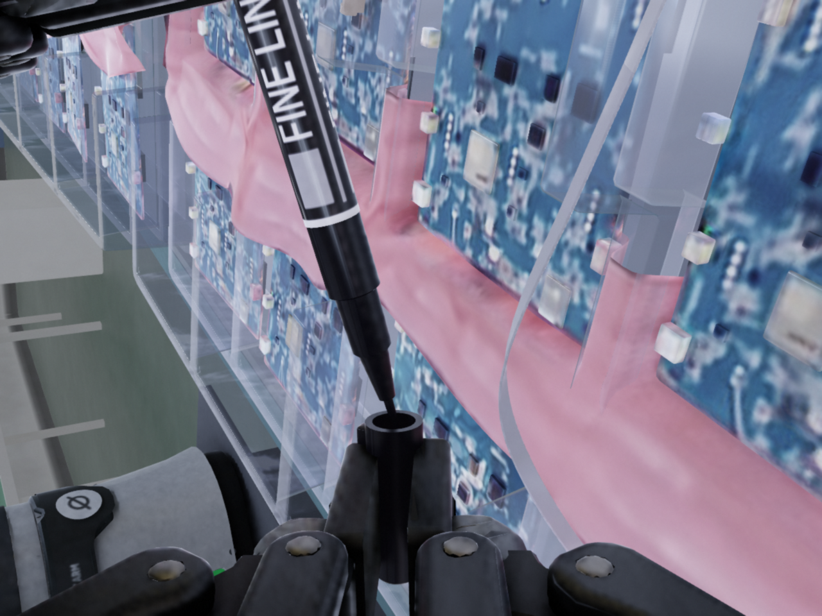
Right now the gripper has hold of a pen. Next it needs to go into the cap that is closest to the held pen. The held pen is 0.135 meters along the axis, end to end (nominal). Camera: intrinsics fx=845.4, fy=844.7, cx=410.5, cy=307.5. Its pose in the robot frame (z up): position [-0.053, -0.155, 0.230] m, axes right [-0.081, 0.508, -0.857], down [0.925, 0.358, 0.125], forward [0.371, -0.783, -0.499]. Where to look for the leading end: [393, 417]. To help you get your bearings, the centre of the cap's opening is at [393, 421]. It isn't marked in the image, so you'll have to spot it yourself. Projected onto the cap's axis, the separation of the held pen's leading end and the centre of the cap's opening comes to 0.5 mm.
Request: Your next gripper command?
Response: Swing the pen's back end 14° right and 4° farther from the camera, pivoting on its leading end. Then guide it straight in.

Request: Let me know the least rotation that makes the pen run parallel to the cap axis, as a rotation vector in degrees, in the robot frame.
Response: [2, -14, -3]

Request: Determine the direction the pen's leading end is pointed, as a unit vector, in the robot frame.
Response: [0.94, 0.19, -0.27]

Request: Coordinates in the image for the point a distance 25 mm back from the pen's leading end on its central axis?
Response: [356, 296]

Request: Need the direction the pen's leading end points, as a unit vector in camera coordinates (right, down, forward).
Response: [0.26, 0.91, 0.34]

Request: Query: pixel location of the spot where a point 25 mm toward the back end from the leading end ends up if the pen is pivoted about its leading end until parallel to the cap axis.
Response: [389, 289]

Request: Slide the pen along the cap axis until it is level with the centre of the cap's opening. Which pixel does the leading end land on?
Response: [393, 420]
